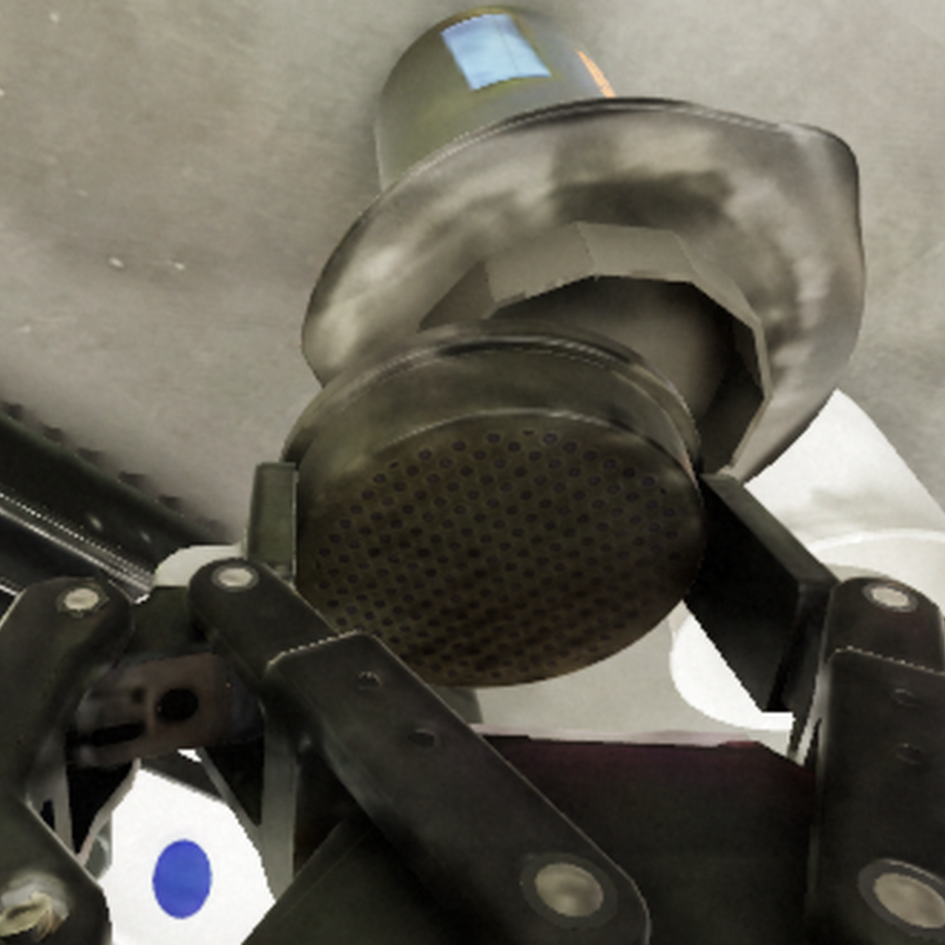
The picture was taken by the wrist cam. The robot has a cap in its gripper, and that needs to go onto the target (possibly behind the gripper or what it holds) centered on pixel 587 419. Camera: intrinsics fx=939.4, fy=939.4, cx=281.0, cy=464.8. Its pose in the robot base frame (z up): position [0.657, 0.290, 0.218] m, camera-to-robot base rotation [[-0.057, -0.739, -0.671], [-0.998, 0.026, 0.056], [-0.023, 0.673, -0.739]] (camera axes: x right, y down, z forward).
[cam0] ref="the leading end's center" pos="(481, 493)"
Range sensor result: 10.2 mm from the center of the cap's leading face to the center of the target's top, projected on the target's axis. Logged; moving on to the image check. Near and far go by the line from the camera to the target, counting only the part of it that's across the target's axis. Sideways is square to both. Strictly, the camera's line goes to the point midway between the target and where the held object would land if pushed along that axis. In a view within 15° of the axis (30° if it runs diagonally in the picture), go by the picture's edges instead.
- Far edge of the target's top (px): (611, 533)
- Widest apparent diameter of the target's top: 368 px
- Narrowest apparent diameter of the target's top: 258 px
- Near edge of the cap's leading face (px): (427, 329)
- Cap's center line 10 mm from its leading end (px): (488, 533)
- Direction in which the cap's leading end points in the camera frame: [0.02, -0.67, 0.74]
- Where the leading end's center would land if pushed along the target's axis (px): (473, 455)
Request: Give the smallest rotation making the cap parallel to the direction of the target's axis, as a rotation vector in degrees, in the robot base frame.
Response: [0, 0, 0]
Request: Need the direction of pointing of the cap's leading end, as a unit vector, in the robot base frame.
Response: [0.00, 0.00, -1.00]
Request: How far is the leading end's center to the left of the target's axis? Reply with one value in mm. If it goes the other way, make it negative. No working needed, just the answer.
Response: 21
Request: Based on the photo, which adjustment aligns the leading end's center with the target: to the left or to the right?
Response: Right
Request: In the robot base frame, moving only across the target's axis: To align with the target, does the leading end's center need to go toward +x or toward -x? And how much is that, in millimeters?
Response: 8 mm +x
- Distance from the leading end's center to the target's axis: 21 mm
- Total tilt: 0°
